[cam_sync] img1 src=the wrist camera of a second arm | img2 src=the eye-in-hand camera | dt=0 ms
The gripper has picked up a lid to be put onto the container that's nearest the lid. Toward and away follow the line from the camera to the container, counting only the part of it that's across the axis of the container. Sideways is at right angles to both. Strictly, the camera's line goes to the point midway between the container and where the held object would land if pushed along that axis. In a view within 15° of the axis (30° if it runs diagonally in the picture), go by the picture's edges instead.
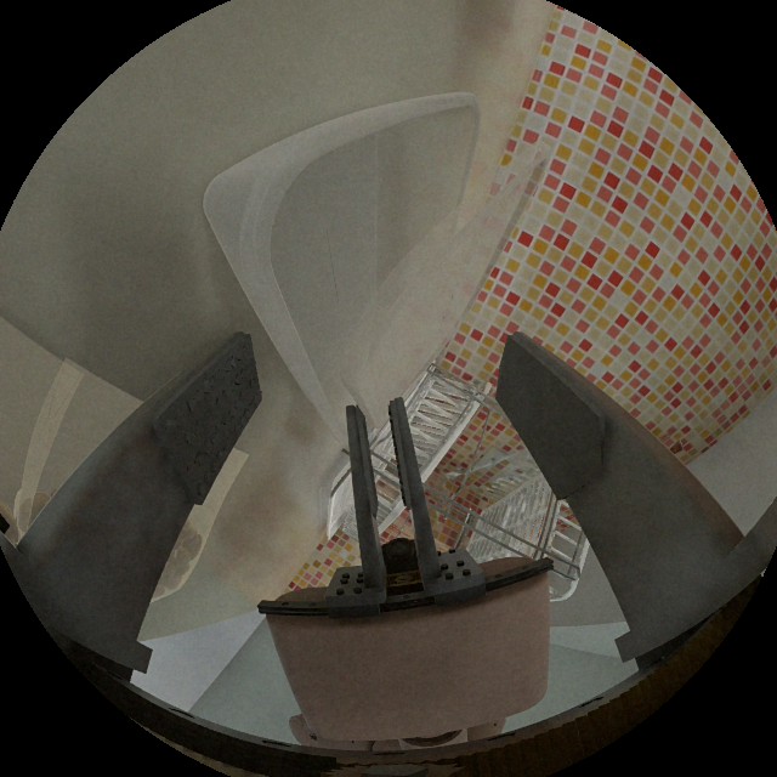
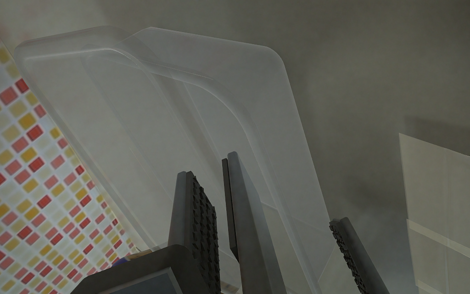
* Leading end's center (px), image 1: (439, 319)
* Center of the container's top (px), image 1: (400, 302)
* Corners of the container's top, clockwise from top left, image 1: (206, 189), (489, 91), (431, 323), (344, 450)
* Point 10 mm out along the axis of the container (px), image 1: (420, 312)
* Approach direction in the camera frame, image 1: [-0.85, -0.50, 0.17]
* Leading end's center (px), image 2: (157, 185)
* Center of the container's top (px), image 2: (205, 190)
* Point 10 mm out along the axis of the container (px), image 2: (193, 203)
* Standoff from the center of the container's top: 16.0 mm
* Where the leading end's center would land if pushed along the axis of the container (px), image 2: (178, 163)
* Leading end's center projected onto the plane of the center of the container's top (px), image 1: (411, 304)
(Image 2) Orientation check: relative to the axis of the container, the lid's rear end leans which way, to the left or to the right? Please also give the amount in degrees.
0°
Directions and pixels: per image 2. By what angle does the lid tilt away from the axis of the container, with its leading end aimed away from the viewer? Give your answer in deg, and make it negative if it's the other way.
7
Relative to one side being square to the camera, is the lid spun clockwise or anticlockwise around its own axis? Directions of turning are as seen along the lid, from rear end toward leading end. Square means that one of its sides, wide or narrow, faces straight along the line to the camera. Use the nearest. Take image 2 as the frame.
Clockwise
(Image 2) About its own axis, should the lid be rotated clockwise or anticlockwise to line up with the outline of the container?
Clockwise
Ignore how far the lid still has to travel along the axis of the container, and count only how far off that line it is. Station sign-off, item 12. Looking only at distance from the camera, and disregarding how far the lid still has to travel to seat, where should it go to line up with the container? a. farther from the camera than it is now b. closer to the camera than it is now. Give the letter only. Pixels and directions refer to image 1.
b
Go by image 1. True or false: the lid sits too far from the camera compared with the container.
True
